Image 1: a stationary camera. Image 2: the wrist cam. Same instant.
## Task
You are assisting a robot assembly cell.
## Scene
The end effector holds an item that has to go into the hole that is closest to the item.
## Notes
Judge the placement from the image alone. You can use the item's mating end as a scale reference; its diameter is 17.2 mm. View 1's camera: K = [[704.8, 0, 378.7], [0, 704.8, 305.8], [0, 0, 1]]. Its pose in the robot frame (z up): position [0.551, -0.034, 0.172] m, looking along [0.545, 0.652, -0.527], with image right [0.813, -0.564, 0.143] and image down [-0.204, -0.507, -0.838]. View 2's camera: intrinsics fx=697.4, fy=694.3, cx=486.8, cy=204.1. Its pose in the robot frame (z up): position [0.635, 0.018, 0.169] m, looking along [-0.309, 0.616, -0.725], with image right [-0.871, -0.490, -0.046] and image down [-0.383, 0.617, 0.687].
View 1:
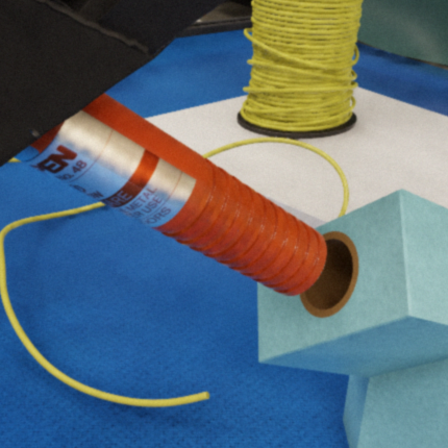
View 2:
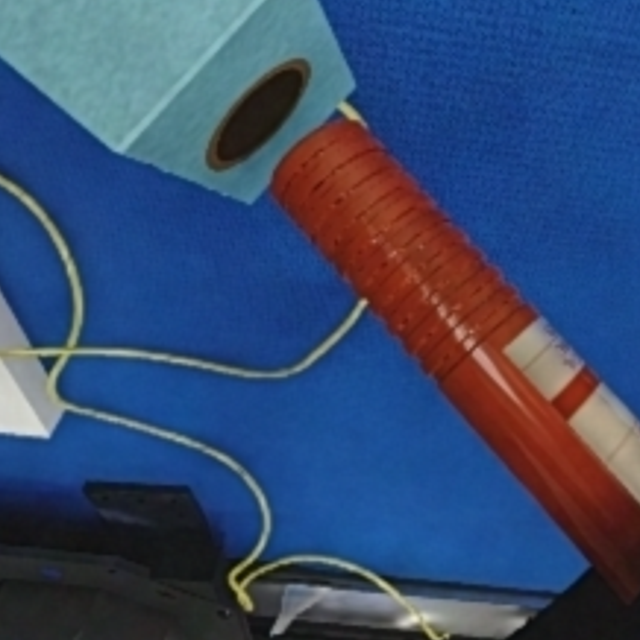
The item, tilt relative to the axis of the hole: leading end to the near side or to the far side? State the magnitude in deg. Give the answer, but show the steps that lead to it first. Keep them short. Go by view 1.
If it were straight, the item would be seen about 51° from end-on
It's seen about 48° from end-on
Its rear end leans 51 - 48 = 3° to the near side, so its leading end points to the far side
So: far side, 3°
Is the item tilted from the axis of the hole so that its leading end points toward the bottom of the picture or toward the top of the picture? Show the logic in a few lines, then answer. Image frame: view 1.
Leading end at (300,263)
50 mm back along its center line: (119,158)
If it were straight, that would be at (93,206)
The difference has a component of 52.4 px toward the top of the picture
At about 5.53 px/mm, that's 52.4 / 5.53 = 9.5 mm
Its rear end leans asin(9.5 / 50) = 11° that way, so its leading end points toward the bottom of the picture
So: down
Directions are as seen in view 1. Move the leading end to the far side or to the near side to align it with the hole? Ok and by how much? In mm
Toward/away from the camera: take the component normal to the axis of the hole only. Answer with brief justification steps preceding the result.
View 1: leading end at (300,263), hole at (327,274)
View 2: leading end at (314,156), hole at (260,115)
Let g be the gap along the axis, d the offset away from view 1's camera, and s the offset downward in view 1
s ≈ -0.8 mm
In view 1 it looks 6.6 mm out along the axis: 0.75 g + 0.66 d = 6.6
In view 2 it looks 9.3 mm out along the axis: 0.94 g + 0.3 d + 0.15 s = 9.3
Solving: g = 10.7 mm, d = -2.2 mm
So: far side, 2.2 mm
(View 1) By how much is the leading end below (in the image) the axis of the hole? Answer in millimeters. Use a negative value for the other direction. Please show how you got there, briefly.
Leading end at (300,263), hole at (327,274)
Gap along the axis ≈ 10.8 mm
Pushed straight in, it lands at (334,272)
Its miss has a component of 3.2 px toward the top of the picture
Scale that way ≈ 4.08 px/mm
Offset = 3.2 / 4.08 = 0.8 mm
So: -0.8
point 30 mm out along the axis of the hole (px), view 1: (225,246)
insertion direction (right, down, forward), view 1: [0.68, 0.17, 0.72]
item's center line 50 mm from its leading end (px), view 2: (551,419)
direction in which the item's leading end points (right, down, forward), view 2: [-0.67, -0.72, 0.18]
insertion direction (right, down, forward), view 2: [-0.77, -0.64, 0.02]
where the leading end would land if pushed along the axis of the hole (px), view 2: (258,110)
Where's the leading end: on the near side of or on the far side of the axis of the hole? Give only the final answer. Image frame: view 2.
near side
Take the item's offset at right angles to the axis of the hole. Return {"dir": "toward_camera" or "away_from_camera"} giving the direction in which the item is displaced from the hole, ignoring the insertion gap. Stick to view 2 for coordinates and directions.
{"dir": "toward_camera"}
